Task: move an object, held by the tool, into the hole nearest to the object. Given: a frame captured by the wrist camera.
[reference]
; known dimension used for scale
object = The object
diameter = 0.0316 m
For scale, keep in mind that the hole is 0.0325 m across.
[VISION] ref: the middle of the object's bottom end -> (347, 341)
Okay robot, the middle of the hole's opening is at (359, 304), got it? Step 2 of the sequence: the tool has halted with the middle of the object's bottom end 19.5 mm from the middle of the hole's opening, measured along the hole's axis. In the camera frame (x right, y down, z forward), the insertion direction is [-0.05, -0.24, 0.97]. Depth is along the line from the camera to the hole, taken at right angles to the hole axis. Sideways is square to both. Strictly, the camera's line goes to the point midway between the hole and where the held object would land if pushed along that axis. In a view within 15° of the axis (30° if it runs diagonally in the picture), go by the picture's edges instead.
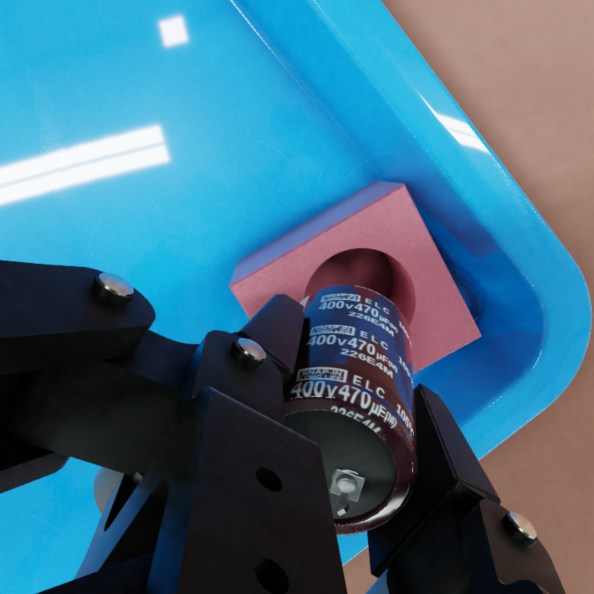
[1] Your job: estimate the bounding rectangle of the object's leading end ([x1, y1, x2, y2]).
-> [286, 283, 411, 394]
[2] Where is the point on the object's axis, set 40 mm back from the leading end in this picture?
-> (327, 445)
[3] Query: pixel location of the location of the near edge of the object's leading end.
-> (317, 288)
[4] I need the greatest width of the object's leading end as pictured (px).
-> 126 px
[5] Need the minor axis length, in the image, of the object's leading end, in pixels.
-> 110 px
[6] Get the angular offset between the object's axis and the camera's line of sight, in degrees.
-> 29°
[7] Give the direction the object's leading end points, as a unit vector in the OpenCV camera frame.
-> [0.18, -0.40, 0.90]
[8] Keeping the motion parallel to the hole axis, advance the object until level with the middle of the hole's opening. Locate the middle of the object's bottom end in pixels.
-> (337, 319)
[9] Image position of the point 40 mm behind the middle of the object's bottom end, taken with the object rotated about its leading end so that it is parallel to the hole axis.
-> (380, 415)
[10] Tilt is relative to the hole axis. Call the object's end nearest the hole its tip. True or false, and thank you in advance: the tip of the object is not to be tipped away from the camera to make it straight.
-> False
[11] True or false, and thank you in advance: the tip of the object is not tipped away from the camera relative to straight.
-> True
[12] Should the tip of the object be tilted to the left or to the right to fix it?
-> The tip should be tilted to the left.
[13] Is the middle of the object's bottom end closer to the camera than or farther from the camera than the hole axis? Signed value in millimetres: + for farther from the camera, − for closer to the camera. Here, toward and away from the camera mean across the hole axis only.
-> 0.8
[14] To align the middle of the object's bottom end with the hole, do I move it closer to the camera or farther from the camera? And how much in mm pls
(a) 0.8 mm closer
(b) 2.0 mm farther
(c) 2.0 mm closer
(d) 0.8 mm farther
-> a
